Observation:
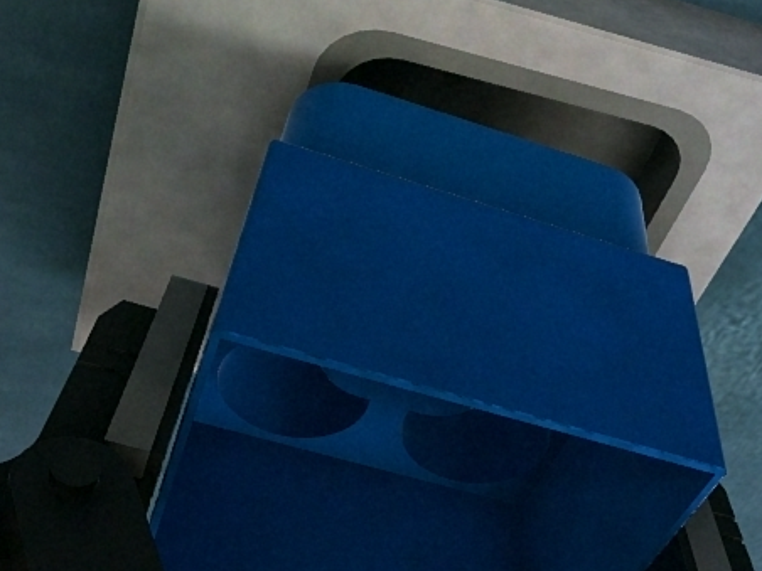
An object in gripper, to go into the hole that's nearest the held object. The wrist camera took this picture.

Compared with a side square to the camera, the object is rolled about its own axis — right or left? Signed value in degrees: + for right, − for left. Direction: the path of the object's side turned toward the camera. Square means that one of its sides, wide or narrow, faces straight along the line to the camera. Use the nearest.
15
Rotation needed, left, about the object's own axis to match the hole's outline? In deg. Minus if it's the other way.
1
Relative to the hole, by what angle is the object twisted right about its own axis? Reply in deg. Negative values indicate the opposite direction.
1
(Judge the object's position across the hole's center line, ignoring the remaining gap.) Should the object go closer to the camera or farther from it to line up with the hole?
Farther
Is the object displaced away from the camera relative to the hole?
No
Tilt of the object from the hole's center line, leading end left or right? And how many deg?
Right, 6°
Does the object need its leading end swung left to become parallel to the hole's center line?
Yes
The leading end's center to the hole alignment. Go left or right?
Right
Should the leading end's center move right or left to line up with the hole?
Right
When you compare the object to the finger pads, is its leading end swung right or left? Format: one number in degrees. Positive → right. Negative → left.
0
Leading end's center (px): (425, 256)
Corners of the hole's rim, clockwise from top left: (349, 45), (698, 138), (561, 378), (259, 318)
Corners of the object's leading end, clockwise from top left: (304, 65), (658, 180), (521, 406), (220, 323)
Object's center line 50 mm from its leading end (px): (401, 503)
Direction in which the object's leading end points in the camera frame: [0.04, -0.60, 0.80]
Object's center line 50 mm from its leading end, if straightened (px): (440, 501)
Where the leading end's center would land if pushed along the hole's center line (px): (424, 232)
